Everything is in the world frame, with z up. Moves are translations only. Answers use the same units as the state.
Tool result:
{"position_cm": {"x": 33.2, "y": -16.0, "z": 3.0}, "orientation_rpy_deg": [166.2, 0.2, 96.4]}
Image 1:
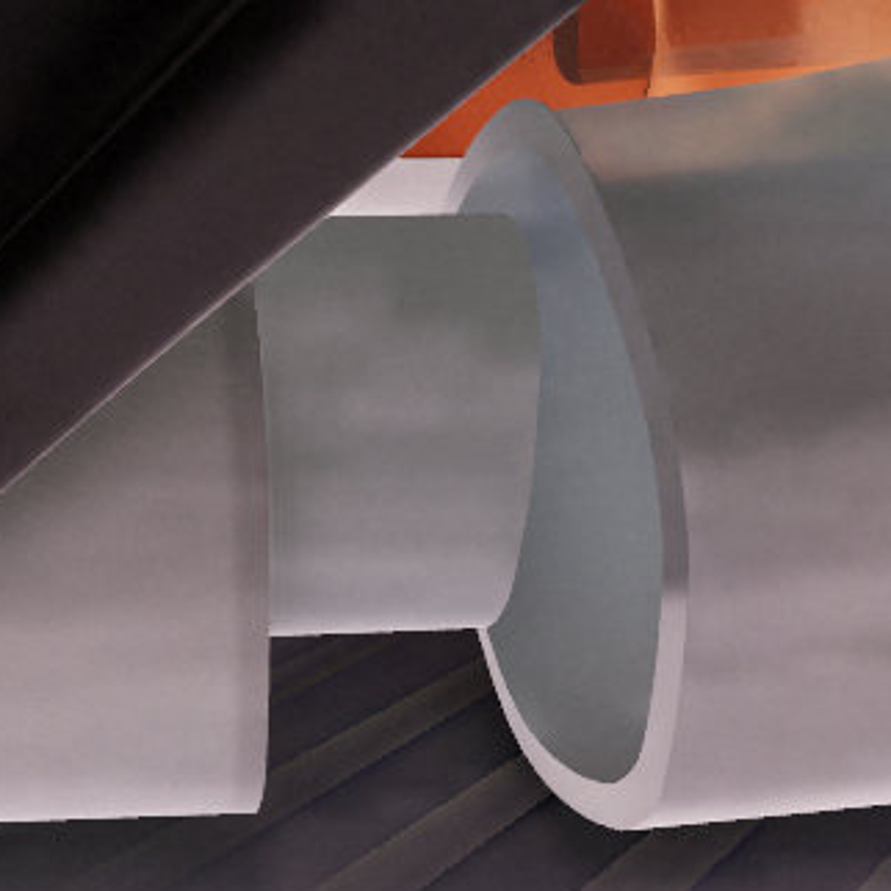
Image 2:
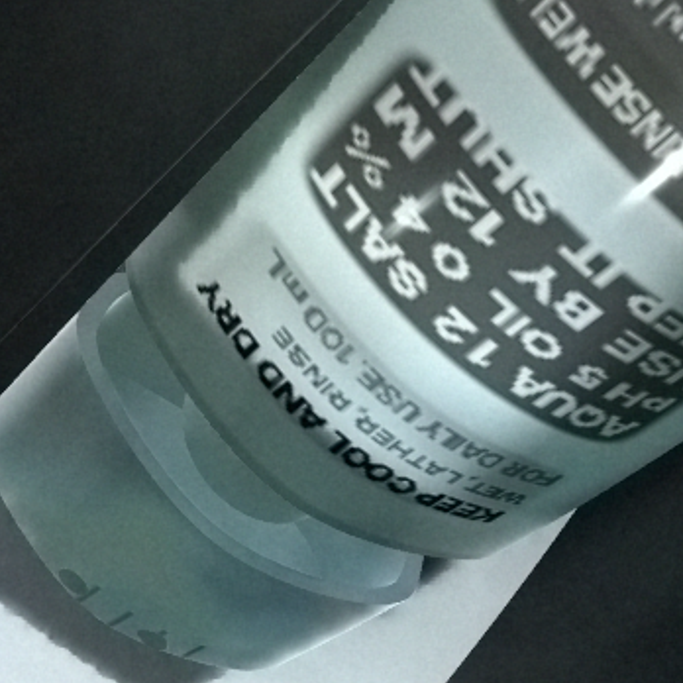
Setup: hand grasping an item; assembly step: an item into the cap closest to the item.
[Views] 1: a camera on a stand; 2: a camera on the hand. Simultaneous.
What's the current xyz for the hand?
{"x": 33.2, "y": -16.0, "z": 3.0}

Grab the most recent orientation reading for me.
[166.2, 0.2, 96.4]
